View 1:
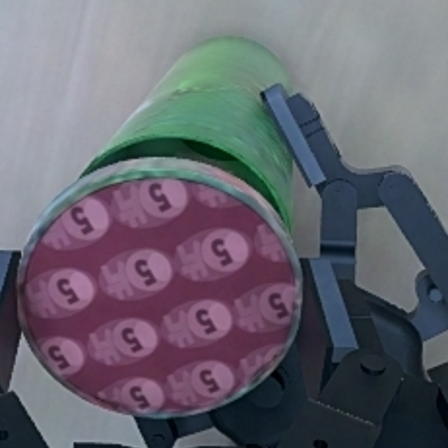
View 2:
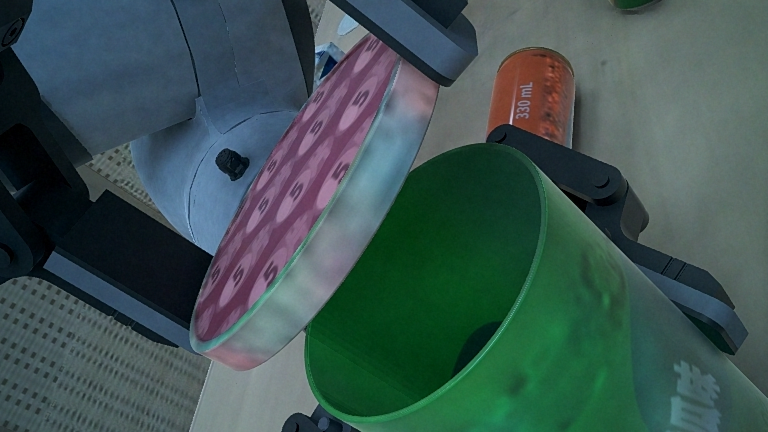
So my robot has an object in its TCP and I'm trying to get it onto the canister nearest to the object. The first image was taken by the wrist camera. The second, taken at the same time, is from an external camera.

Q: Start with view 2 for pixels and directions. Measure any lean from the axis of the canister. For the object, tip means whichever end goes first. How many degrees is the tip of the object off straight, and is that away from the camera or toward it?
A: 10°, toward the camera

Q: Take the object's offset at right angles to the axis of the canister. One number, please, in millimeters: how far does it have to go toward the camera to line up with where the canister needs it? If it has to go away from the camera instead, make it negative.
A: +1 mm

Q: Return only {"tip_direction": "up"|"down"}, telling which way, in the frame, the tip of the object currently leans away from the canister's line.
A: {"tip_direction": "up"}

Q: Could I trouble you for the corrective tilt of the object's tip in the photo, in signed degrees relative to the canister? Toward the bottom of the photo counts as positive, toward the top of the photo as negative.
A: +6°

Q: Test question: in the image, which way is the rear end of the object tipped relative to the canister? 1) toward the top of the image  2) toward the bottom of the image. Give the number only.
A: 2
